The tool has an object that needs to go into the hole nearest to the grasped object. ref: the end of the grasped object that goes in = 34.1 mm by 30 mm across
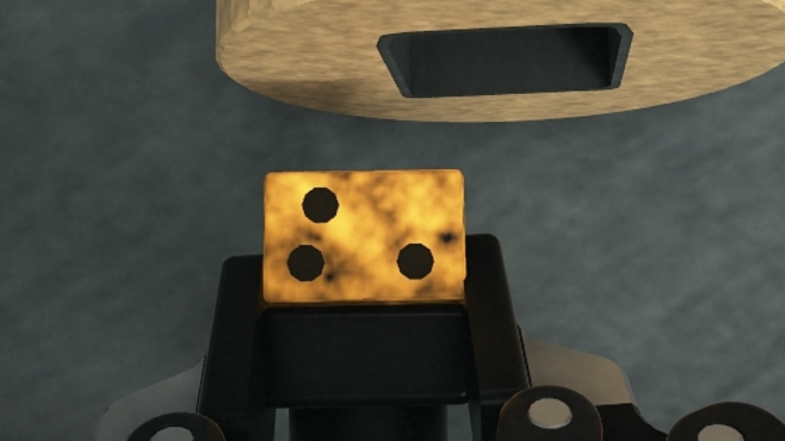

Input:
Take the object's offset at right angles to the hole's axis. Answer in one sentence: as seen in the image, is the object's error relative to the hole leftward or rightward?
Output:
Its error is leftward.
